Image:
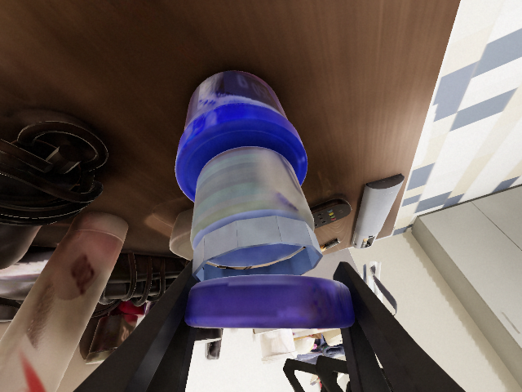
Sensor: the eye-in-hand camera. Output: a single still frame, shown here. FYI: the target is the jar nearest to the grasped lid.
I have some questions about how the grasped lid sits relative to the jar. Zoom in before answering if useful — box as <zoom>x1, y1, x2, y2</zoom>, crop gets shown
<zoom>140, 162, 370, 392</zoom>
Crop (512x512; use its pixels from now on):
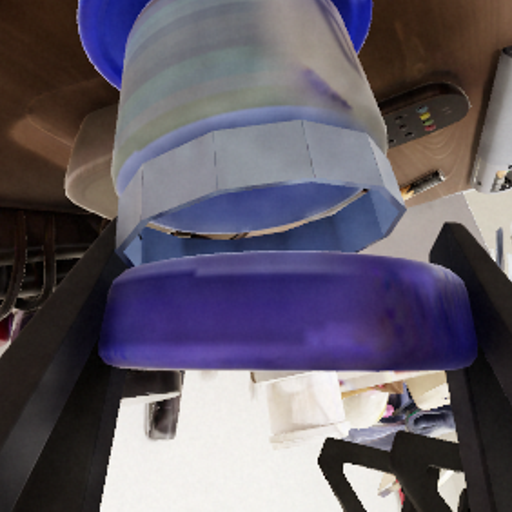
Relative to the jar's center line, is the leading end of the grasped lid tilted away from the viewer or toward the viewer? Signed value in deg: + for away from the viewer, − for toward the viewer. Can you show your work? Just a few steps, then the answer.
If it were straight, the grasped lid would be seen about 77° from end-on
It's seen about 83° from end-on
Its tail end leans 83 - 77 = 6° away from the viewer, so its leading end points toward the viewer
=> -6
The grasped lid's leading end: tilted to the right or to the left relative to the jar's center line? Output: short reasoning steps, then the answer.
Leading end at [287, 276]
10 mm back along its center line: [288, 341]
If it were straight, that would be at [298, 339]
The difference has a component of 10.1 px to the left
At about 5.97 px/mm, that's 10.1 / 5.97 = 1.7 mm
Its tail end leans asin(1.7 / 10) = 10° that way, so its leading end points to the right
=> right
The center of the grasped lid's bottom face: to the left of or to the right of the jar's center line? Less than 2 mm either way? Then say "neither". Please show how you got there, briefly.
Leading end at [287, 276], jar at [265, 243]
Gap along the axis ≈ 6.4 mm
Pushed straight on, it lands at [282, 240]
Its miss has a component of 17.0 px to the right
Scale that way ≈ 5.27 px/mm
Offset = 17.0 / 5.27 = 3.2 mm
=> right
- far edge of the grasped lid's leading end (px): [290, 292]
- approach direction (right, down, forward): [-0.15, -0.77, 0.62]
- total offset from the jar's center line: 3.2 mm
